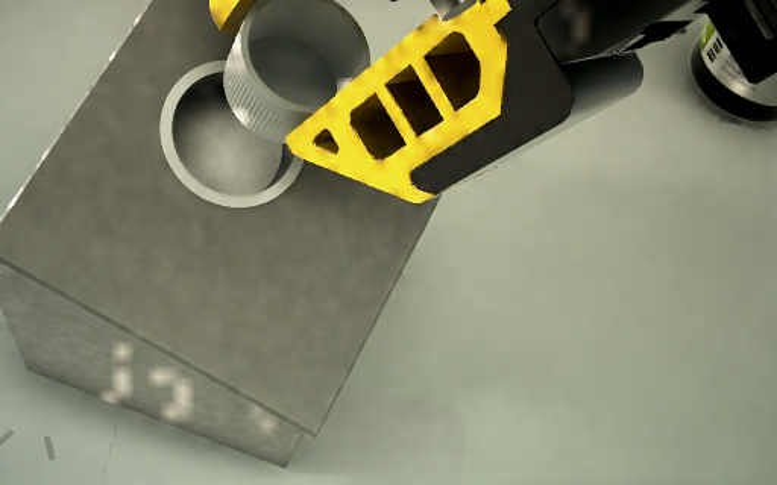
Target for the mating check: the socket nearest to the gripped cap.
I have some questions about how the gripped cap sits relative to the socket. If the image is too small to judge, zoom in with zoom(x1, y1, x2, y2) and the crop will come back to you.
zoom(120, 10, 430, 320)
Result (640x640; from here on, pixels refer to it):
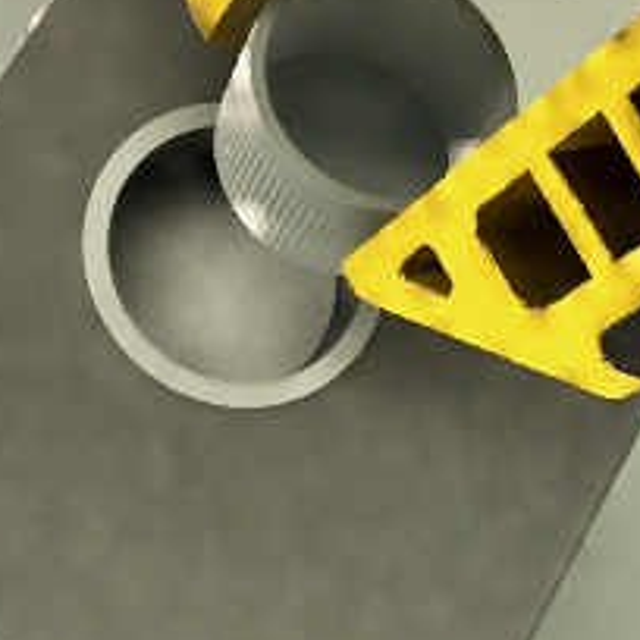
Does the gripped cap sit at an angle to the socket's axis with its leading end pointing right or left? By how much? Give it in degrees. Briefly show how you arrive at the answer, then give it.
Leading end at [337, 161]
10 mm back along its center line: [361, 122]
If it were straight, that would be at [367, 136]
The difference has a component of 5.4 px left
At about 9.41 px/mm, that's 5.4 / 9.41 = 0.6 mm
Its rear end leans asin(0.6 / 10) = 3° that way, so its leading end points right
=> 3 deg right
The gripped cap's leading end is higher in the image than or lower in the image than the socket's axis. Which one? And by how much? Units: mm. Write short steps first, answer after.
Leading end at [337, 161], socket at [240, 253]
Gap along the axis ≈ 14.2 mm
Pushed straight in, it lands at [300, 193]
Its miss has a component of 66.9 px up in the image
Scale that way ≈ 8.65 px/mm
Offset = 66.9 / 8.65 = 7.7 mm
=> 7.7 mm higher
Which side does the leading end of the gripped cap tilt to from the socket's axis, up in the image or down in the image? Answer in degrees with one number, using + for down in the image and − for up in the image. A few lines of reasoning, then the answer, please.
Leading end at [337, 161]
10 mm back along its center line: [361, 122]
If it were straight, that would be at [367, 136]
The difference has a component of 12.9 px up in the image
At about 9.51 px/mm, that's 12.9 / 9.51 = 1.4 mm
Its rear end leans asin(1.4 / 10) = 8° that way, so its leading end points down in the image
=> +8
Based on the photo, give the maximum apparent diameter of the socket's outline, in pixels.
268
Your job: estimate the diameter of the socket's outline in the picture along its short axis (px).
247
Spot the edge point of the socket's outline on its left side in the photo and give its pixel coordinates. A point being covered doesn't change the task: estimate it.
[107, 241]
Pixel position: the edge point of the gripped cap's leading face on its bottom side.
[340, 280]
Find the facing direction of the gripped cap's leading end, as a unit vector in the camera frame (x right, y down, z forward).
[-0.35, 0.24, 0.91]
